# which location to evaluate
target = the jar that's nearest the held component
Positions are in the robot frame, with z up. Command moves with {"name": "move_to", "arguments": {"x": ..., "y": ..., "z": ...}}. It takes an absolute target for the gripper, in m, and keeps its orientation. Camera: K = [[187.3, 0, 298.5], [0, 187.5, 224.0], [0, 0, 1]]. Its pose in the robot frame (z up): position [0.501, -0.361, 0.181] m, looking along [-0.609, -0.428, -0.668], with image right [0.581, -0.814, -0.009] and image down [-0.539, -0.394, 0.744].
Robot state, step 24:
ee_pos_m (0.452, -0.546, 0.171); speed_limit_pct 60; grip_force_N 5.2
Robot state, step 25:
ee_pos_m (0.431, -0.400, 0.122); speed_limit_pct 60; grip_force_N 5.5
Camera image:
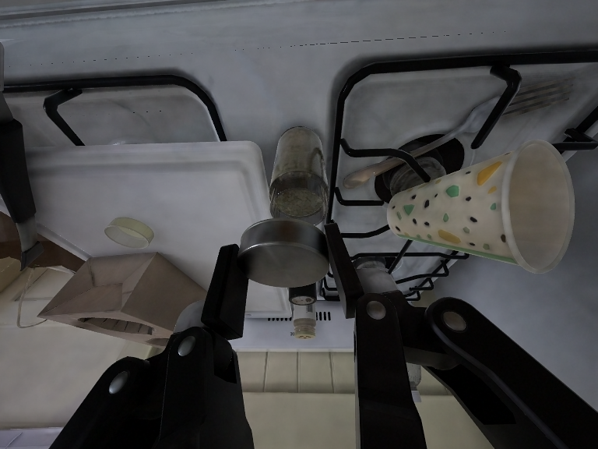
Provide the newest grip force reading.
5.5 N
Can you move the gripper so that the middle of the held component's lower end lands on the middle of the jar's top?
{"name": "move_to", "arguments": {"x": 0.431, "y": -0.409, "z": 0.090}}
